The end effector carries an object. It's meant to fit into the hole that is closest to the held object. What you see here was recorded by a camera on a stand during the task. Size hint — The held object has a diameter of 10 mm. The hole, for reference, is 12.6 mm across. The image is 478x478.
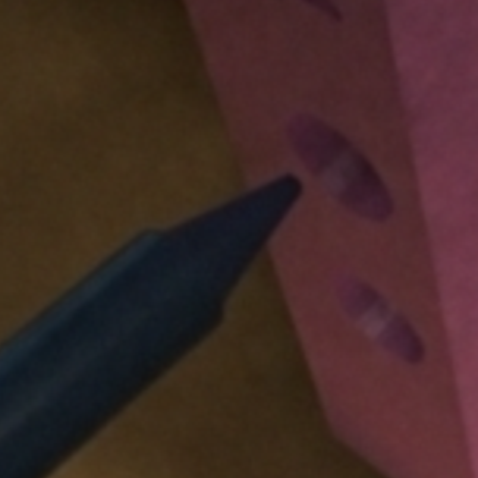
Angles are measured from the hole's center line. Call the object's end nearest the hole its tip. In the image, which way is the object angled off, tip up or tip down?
Tip down

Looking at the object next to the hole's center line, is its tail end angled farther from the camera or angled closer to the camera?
closer

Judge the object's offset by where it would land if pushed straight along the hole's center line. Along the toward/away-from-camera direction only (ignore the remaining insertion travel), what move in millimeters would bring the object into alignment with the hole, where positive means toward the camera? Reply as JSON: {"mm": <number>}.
{"mm": -4.1}

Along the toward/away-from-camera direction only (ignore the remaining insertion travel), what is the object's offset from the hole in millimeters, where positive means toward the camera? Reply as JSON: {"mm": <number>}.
{"mm": 4.1}
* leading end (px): (295, 182)
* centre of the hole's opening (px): (339, 168)
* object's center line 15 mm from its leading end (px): (173, 285)
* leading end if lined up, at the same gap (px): (298, 208)
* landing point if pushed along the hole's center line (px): (337, 141)
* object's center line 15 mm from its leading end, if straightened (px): (170, 303)
